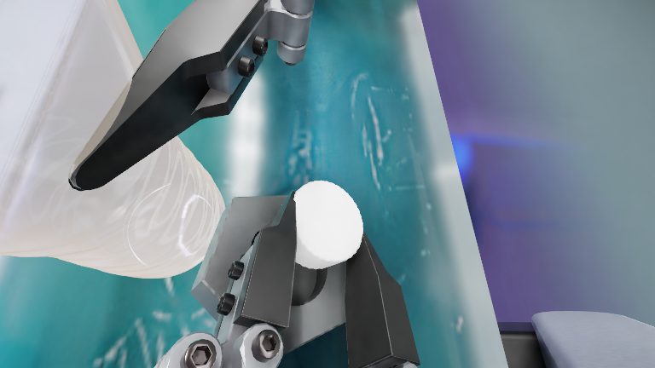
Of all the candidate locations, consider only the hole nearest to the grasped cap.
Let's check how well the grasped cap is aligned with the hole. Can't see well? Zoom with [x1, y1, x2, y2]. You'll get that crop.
[140, 158, 350, 368]
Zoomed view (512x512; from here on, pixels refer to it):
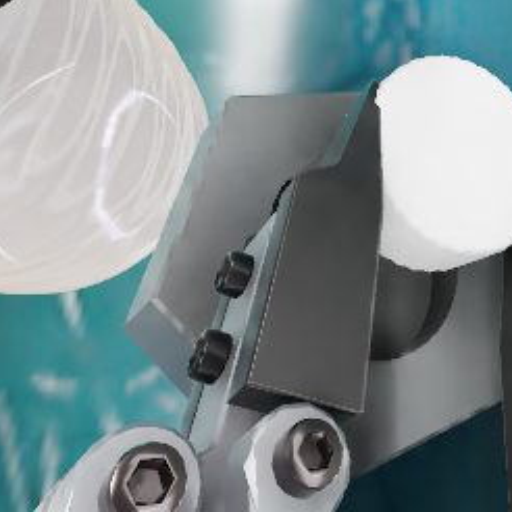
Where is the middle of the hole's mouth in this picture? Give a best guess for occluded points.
x=370, y=246
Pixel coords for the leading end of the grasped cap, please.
x=423, y=172
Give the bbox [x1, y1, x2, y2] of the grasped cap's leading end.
[333, 85, 500, 271]
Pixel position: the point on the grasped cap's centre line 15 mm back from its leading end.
x=466, y=147
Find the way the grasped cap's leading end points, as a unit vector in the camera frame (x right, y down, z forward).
[-0.55, 0.42, 0.72]
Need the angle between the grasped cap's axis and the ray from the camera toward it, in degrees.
35.6 degrees
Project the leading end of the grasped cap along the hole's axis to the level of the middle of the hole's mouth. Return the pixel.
x=400, y=190
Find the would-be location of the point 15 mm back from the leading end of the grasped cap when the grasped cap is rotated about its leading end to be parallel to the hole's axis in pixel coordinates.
x=469, y=137
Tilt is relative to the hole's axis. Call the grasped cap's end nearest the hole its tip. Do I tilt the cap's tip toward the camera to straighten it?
Yes.
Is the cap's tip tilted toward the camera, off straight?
No.
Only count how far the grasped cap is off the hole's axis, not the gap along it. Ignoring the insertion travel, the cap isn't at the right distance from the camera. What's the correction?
Bring it closer to the camera.
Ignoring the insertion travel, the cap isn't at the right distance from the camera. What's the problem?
It's too far from the camera.
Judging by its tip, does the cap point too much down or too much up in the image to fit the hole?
up
